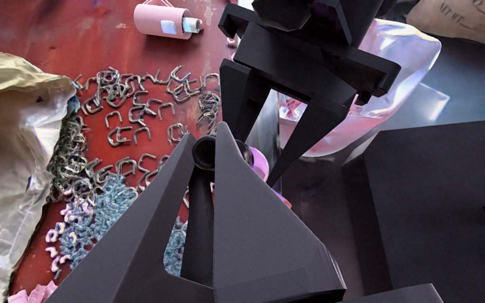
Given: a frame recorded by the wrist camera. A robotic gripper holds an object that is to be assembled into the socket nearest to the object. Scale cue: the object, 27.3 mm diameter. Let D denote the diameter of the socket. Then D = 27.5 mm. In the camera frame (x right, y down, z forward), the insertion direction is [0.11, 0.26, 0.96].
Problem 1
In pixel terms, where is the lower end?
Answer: (233, 161)
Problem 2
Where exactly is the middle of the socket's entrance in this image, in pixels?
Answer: (244, 169)
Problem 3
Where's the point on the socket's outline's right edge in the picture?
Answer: (266, 168)
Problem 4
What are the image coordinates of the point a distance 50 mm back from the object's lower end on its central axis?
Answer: (209, 153)
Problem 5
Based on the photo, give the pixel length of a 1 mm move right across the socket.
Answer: 1.5
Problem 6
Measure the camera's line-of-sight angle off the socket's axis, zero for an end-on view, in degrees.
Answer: 12 deg
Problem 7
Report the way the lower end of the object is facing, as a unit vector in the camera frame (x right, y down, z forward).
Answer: [0.17, 0.12, 0.98]
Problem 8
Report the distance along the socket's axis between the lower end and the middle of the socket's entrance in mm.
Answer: Hard to tell from nearly end-on: probably 1 to 17 mm. A look from the side would help.
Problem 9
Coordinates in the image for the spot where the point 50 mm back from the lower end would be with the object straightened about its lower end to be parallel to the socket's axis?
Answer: (216, 136)
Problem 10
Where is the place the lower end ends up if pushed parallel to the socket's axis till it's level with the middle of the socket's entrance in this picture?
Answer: (234, 162)
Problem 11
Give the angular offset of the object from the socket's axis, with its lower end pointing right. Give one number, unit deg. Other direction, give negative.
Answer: 4
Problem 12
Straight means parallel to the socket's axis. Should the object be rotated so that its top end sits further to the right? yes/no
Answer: yes
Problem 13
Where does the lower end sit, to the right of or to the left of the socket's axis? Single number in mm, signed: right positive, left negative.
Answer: -7
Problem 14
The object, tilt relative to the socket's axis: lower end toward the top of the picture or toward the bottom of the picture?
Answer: Up
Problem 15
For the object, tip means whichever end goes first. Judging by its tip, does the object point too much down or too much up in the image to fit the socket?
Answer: up
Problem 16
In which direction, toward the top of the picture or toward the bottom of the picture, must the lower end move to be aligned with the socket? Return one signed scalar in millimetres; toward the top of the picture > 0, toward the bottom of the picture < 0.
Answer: -4
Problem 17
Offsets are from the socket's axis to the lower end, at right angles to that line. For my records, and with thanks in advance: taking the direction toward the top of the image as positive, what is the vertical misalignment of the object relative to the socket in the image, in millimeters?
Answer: +4 mm
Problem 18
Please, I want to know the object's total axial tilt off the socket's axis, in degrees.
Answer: 9 deg
